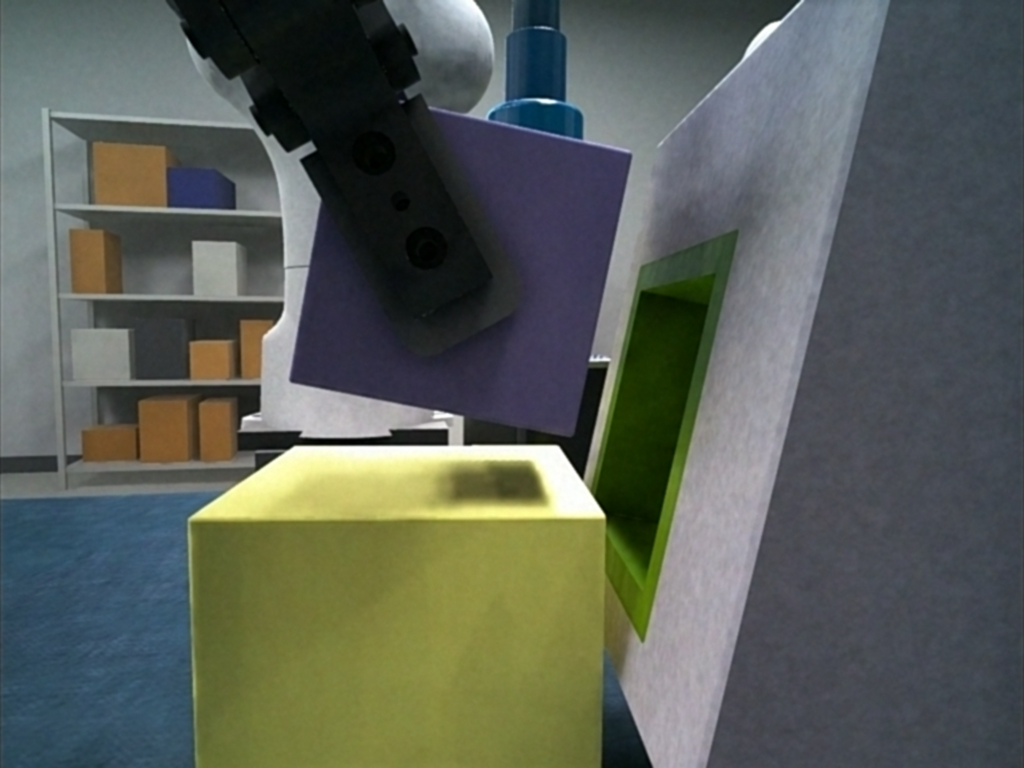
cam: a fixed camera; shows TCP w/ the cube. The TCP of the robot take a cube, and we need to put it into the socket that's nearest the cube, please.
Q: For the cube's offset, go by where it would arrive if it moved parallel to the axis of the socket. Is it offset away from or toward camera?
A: Away
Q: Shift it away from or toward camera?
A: Toward
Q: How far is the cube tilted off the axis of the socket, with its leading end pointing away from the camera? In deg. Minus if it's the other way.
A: 0
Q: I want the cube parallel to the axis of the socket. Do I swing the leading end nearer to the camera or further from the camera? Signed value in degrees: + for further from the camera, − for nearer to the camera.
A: 0
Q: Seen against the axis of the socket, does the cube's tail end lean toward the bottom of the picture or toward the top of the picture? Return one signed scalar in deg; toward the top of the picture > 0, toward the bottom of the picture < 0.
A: -1
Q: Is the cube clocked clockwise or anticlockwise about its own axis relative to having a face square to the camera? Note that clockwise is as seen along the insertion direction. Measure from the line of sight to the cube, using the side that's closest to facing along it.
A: anticlockwise
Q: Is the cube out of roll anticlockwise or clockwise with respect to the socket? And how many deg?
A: 0 deg
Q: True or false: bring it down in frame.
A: True
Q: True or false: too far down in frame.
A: False
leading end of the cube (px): (582, 301)
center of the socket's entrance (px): (641, 415)
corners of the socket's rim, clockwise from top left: (640, 290), (716, 272), (643, 592), (591, 510)
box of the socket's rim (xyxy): [591, 272, 716, 592]
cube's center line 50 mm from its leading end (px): (342, 252)
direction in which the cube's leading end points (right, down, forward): [0.98, 0.19, 0.06]
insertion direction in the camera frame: [0.98, 0.20, 0.06]
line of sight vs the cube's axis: 82 deg
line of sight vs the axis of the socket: 76 deg
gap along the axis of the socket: 16.6 mm
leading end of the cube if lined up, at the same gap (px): (563, 398)
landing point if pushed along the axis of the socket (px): (660, 318)
